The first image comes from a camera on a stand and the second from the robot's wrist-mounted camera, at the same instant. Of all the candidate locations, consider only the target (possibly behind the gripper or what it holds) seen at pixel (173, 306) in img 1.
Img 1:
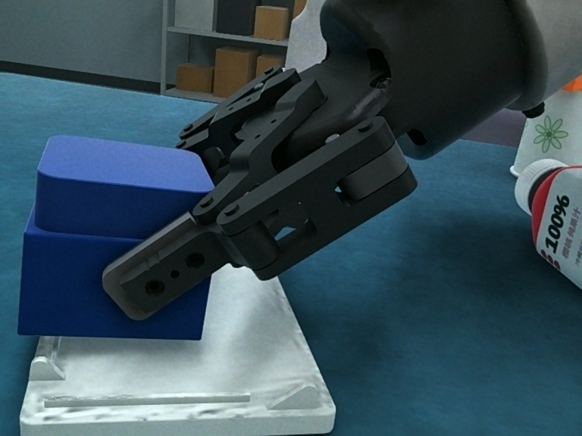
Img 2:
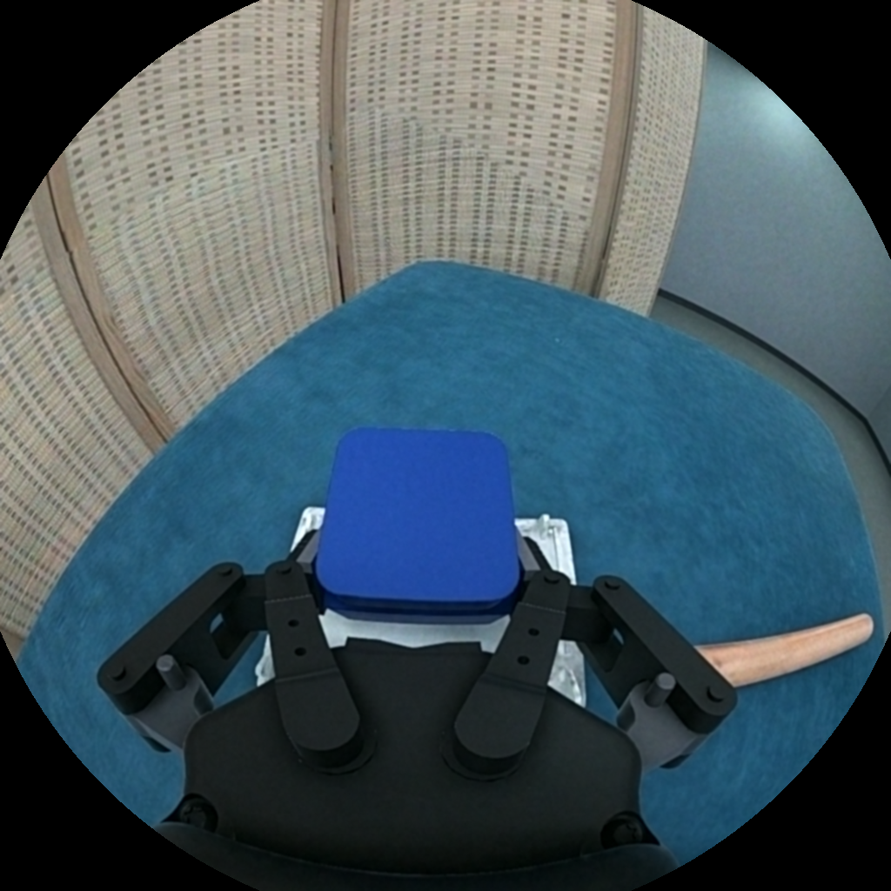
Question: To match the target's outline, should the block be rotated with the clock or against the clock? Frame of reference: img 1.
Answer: with
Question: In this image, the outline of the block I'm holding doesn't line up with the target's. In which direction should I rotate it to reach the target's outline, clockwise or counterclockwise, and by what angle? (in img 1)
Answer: Clockwise, 2°.
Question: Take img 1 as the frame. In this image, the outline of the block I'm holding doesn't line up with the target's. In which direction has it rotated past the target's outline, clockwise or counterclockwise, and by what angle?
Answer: Counterclockwise, 2°.
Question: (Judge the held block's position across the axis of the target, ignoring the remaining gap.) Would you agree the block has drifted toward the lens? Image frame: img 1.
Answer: Yes
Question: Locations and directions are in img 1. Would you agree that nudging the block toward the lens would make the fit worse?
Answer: Yes
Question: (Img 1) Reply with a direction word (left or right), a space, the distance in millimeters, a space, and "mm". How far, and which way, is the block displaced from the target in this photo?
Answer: left 24.6 mm
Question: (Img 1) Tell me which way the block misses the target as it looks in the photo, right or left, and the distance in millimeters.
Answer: Left, 24.6 millimeters
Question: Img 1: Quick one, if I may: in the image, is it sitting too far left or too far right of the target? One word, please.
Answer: left
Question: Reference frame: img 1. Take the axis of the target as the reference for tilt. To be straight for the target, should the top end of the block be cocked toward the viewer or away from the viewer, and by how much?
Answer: Toward the viewer, 2°
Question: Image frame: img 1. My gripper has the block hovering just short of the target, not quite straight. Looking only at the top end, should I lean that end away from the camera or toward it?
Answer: Toward the camera.
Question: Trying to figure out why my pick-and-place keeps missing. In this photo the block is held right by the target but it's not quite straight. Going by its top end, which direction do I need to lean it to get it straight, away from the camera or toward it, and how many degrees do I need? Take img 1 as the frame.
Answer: Toward the camera, 2°
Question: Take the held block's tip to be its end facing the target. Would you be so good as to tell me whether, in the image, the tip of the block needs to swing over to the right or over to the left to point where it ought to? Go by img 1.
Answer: It needs to swing 5° over to the right.
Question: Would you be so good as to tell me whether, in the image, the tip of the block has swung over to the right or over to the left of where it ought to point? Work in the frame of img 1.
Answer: It has swung 5° over to the left.
